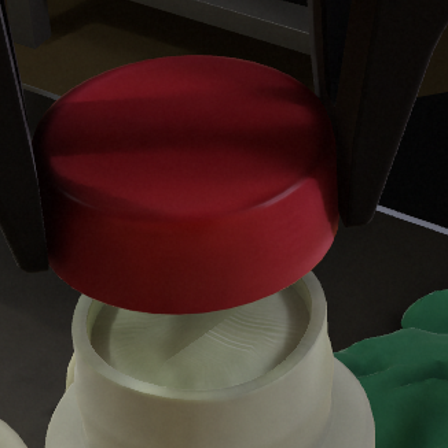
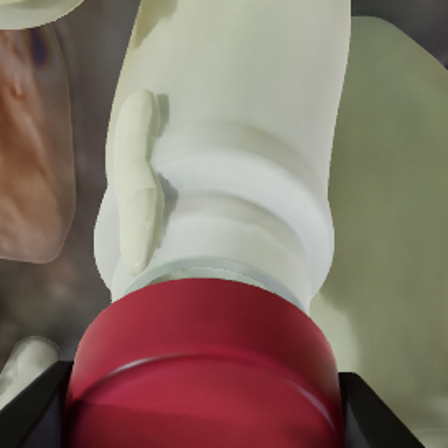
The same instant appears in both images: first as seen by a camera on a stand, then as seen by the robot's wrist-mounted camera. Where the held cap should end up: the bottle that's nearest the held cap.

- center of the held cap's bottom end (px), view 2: (205, 379)
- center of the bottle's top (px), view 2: (204, 336)

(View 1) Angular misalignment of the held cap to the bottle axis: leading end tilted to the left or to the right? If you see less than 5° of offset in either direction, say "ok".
ok
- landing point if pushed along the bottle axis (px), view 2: (208, 320)
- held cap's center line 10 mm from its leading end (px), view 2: (202, 436)
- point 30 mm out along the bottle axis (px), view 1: (178, 122)
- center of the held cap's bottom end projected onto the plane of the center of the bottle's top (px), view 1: (194, 292)

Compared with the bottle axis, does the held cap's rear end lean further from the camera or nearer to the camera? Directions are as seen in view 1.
further

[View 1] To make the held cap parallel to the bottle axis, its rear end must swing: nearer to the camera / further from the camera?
nearer
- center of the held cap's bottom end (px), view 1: (188, 220)
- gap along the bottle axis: 12.1 mm

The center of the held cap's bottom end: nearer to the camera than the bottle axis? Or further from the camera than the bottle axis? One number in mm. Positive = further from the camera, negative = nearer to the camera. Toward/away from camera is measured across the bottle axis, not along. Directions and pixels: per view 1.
3.6
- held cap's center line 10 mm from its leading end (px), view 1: (183, 155)
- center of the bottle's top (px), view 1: (194, 310)
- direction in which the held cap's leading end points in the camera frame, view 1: [0.05, 0.78, 0.63]

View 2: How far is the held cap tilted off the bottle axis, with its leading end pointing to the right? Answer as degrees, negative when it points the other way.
0.0

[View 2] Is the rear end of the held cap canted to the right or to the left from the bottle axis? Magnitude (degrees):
0.0°
